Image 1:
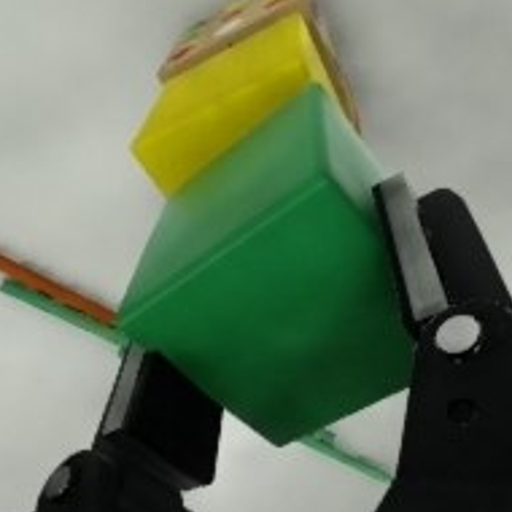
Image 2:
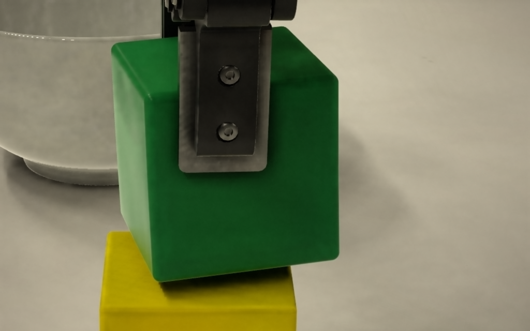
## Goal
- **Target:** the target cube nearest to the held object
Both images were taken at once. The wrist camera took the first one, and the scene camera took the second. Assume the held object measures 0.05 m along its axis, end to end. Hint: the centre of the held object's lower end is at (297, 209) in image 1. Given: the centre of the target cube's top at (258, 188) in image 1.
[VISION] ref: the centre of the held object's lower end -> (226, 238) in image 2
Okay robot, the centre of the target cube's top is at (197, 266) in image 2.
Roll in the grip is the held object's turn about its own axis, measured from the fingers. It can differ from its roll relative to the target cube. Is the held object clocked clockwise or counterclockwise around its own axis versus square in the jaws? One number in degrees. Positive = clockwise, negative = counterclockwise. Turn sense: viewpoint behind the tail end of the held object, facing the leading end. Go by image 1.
-7.0
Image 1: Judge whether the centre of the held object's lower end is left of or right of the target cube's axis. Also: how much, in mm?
Right, 10.5 mm
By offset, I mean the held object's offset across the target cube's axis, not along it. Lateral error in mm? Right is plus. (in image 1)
10.5 mm
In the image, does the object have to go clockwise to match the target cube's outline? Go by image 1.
Yes.
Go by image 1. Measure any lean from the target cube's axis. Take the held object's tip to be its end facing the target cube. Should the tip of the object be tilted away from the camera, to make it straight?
No
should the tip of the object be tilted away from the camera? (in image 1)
no
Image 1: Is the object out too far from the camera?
Yes
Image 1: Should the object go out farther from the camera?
No
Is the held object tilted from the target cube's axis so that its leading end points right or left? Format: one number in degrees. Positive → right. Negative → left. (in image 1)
0.9
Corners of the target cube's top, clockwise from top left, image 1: (125, 148), (301, 58), (377, 223), (226, 282)
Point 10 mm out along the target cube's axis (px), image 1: (256, 207)
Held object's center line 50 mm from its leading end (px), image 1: (296, 342)
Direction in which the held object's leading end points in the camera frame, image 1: [0.00, -0.59, 0.81]
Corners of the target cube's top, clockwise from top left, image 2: (106, 229), (287, 230), (297, 308), (97, 307)
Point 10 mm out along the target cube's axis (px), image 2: (197, 231)
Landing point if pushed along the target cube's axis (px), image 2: (226, 255)
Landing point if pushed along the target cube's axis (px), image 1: (297, 199)
